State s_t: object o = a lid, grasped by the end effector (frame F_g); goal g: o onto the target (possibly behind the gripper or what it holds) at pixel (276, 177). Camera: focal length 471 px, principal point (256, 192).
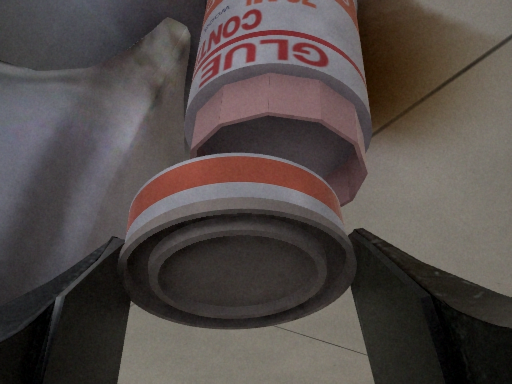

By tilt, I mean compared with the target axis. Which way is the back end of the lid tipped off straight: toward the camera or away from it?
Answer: The back end is tipped toward the camera.

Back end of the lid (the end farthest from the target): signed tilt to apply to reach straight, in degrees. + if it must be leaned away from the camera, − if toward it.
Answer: 3.8°

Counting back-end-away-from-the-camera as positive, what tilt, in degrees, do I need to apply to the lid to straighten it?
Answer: 3.8 degrees

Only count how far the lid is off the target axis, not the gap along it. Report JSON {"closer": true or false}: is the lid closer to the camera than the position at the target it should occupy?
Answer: {"closer": false}

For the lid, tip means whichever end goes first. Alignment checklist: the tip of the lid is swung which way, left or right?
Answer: left

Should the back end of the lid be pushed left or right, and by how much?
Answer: Left, 6.0°

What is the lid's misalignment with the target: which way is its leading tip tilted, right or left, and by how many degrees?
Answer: Left, 6.0 degrees

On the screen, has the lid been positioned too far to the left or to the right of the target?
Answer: It has been positioned too far to the left.
